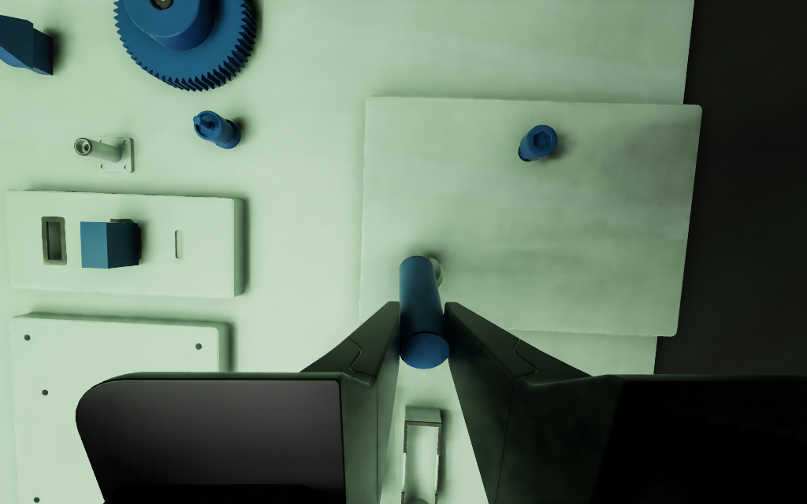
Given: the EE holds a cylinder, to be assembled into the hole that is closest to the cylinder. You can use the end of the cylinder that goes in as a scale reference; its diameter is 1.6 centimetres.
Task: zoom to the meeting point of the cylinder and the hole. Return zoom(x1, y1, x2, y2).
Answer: zoom(330, 180, 490, 340)
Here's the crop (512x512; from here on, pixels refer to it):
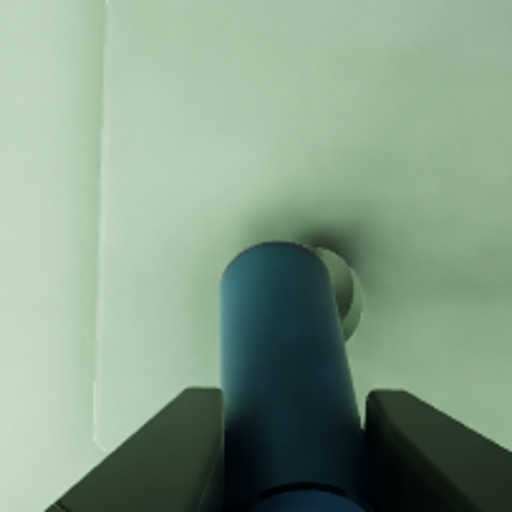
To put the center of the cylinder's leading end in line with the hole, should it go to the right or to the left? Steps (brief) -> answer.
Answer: Leading end at [275, 289], hole at [305, 302]
Gap along the axis ≈ 5.1 mm
Pushed straight in, it lands at [275, 284]
Its miss has a component of 30.2 px to the left
Scale that way ≈ 6.79 px/mm
Offset = 30.2 / 6.79 = 4.4 mm
Answer: Right
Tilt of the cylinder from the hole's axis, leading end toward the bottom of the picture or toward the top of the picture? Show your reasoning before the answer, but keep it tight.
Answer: Leading end at [275, 289]
30 mm back along its center line: [289, 421]
If it were straight, that would be at [279, 326]
The difference has a component of 99.9 px toward the bottom of the picture
At about 8.73 px/mm, that's 99.9 / 8.73 = 11.4 mm
Its tail end leans asin(11.4 / 30) = 22° that way, so its leading end points toward the top of the picture
Answer: Up
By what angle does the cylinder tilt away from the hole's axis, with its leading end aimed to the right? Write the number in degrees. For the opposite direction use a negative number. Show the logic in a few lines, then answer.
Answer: Leading end at [275, 289]
30 mm back along its center line: [289, 421]
If it were straight, that would be at [279, 326]
The difference has a component of 11.3 px to the right
At about 8.87 px/mm, that's 11.3 / 8.87 = 1.3 mm
Its tail end leans asin(1.3 / 30) = 2° that way, so its leading end points to the left
Answer: -2
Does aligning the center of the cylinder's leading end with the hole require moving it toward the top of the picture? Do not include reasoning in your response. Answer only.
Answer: No
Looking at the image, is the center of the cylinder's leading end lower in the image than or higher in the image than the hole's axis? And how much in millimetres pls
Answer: Higher, 2.6 mm
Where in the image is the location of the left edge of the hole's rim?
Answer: [248, 301]
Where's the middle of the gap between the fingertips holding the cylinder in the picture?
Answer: [280, 435]
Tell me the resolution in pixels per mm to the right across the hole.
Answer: 6.8
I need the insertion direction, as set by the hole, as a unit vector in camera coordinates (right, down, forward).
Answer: [0.03, -0.08, 1.00]
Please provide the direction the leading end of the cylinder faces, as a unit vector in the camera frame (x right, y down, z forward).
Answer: [-0.02, -0.45, 0.89]
